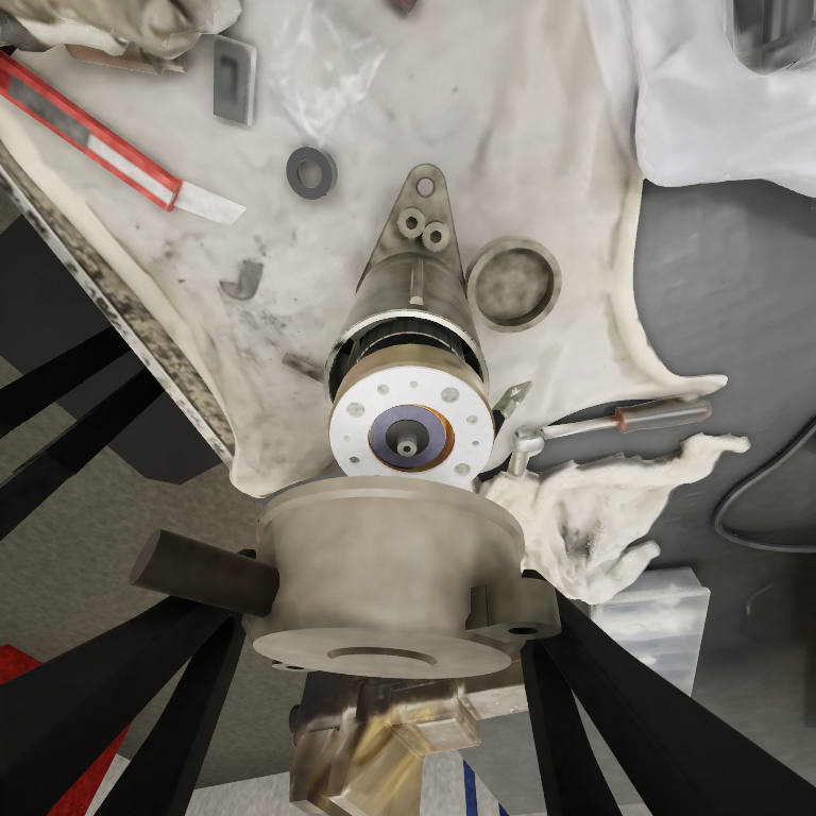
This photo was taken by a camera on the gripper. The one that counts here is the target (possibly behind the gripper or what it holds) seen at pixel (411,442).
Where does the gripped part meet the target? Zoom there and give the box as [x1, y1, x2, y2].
[190, 310, 610, 730]
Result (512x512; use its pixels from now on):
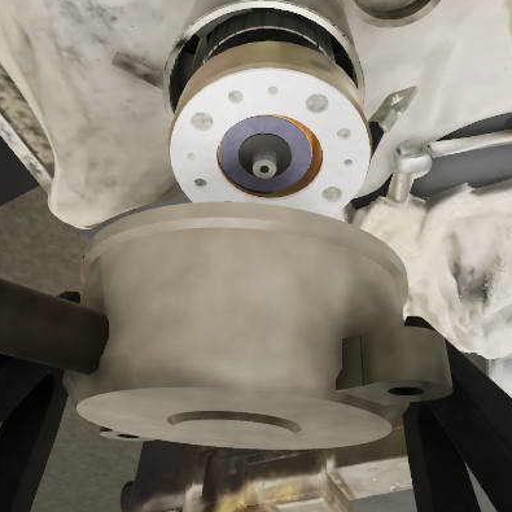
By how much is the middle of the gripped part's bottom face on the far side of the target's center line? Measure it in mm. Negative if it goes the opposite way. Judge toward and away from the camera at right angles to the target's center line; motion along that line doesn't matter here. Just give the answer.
10.4
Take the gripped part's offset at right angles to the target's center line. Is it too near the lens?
No
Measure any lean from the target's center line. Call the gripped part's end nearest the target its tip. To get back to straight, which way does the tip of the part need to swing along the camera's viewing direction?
Away from the camera
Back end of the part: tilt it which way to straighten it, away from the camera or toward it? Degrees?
Toward the camera, 18°
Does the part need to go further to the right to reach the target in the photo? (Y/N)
Y
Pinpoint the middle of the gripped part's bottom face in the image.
[245, 283]
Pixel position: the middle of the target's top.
[269, 161]
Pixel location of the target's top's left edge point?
[169, 154]
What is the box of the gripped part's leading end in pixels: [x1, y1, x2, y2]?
[84, 201, 406, 334]
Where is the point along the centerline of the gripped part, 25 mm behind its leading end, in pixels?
[235, 412]
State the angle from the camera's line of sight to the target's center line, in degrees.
36 degrees
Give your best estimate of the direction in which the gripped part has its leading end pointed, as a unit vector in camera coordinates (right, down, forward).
[0.05, -0.77, 0.64]
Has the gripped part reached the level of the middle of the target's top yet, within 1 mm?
no
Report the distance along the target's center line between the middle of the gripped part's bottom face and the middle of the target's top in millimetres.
31.3 mm
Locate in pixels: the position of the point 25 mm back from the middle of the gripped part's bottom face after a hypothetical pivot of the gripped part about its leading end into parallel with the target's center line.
[235, 395]
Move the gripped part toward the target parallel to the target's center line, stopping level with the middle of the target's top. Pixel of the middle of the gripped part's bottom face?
[252, 191]
